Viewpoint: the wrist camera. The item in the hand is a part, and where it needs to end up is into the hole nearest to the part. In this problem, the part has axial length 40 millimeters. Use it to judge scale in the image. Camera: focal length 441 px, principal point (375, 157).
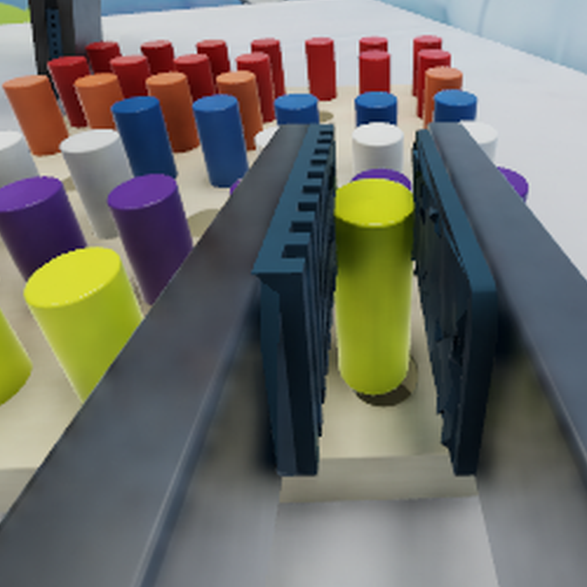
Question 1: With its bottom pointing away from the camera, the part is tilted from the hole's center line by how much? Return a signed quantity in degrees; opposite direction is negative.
-1

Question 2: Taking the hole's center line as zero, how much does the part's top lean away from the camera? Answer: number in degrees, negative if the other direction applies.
1

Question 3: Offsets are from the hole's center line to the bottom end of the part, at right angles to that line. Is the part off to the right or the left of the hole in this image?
The left

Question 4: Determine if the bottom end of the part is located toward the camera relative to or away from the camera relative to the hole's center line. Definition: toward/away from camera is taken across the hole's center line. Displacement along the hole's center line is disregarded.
away
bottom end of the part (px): (373, 363)
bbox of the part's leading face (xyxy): [339, 335, 408, 396]
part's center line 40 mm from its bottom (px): (372, 200)
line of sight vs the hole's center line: 35 degrees
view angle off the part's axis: 37 degrees
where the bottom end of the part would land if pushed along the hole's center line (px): (373, 365)
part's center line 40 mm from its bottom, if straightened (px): (370, 203)
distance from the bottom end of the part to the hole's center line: 3 mm
